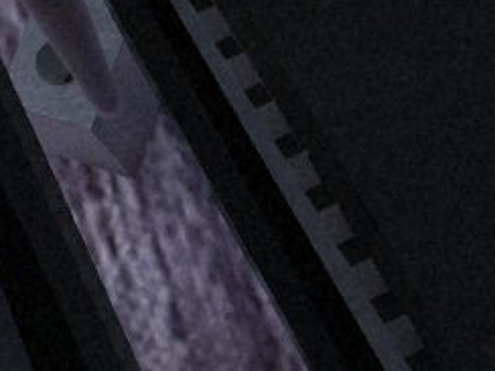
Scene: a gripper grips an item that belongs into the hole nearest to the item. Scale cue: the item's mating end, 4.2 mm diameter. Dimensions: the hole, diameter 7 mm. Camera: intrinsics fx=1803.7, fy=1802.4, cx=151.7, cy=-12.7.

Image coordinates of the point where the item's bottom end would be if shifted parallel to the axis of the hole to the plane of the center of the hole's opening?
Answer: [111, 108]
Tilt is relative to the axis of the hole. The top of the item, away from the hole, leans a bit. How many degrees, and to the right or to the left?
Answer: 7° to the right
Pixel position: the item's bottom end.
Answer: [110, 107]
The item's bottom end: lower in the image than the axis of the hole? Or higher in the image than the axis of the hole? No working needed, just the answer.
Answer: Lower
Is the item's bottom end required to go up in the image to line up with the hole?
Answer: Yes
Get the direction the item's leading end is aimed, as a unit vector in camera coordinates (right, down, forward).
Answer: [0.05, 0.21, 0.98]
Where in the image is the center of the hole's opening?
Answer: [59, 61]
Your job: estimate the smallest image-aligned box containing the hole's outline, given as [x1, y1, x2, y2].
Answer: [35, 38, 82, 84]
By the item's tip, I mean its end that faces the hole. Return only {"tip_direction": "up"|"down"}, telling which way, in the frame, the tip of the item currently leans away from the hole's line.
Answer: {"tip_direction": "up"}
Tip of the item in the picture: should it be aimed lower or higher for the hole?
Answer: lower
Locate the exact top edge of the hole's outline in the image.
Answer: [59, 37]
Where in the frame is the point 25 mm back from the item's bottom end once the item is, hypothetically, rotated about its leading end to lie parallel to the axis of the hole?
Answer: [72, 60]
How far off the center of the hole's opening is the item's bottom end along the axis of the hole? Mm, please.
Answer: 1 mm
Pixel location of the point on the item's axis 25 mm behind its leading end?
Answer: [95, 79]
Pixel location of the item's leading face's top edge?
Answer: [110, 94]
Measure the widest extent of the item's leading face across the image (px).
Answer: 27
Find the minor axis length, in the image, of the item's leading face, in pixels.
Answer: 26
